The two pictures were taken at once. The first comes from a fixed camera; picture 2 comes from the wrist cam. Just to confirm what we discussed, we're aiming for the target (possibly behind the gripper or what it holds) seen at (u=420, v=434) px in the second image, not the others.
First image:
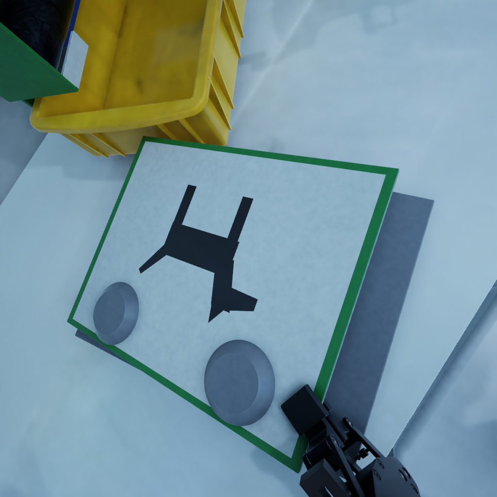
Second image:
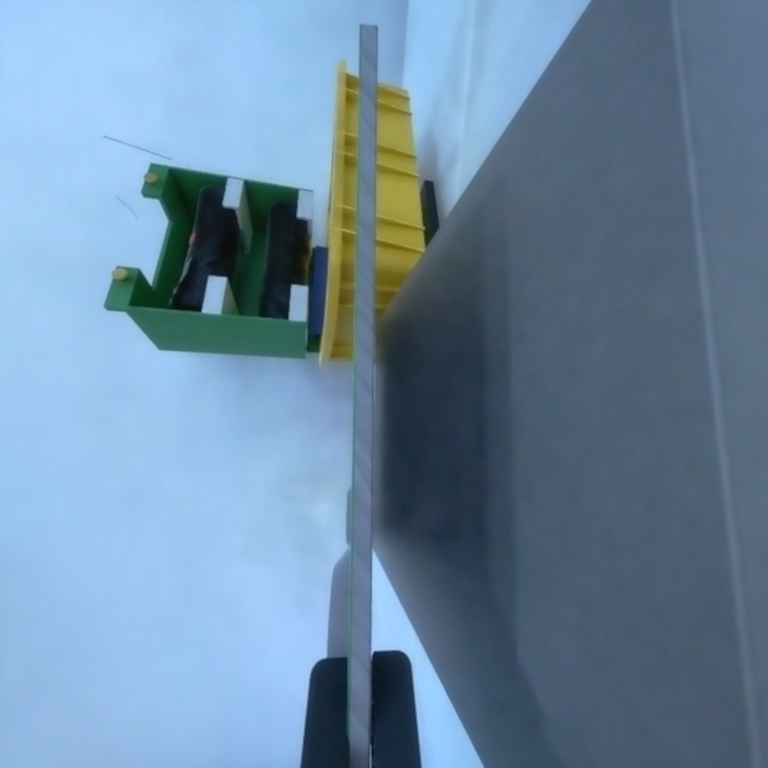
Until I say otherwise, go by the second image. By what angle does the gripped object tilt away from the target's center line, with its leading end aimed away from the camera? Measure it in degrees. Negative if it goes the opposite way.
-9
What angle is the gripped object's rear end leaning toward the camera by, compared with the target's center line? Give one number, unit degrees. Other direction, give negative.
-9
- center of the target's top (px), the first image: (231, 276)
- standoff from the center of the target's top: 25.8 mm
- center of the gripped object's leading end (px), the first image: (203, 261)
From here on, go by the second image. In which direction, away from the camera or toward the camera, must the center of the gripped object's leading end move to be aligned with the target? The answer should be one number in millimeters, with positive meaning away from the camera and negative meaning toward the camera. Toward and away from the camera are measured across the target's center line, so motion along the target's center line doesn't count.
-14.1
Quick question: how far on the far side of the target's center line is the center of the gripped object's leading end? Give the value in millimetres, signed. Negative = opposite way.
14.1
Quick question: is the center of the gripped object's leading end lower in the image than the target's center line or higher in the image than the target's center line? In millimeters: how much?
higher, 3.5 mm
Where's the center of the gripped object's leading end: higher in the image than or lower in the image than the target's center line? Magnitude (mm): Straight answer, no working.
higher, 3.5 mm
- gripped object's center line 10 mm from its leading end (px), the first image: (195, 258)
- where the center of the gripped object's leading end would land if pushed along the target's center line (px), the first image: (217, 267)
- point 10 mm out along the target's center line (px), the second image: (401, 433)
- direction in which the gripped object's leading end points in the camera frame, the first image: [0.44, 0.25, 0.86]
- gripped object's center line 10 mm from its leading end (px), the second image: (346, 426)
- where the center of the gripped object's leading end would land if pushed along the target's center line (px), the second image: (412, 427)
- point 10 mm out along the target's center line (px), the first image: (226, 274)
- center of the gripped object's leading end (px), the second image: (365, 426)
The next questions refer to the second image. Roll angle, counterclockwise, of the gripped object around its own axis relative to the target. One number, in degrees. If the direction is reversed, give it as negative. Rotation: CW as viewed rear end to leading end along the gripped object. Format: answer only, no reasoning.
-1
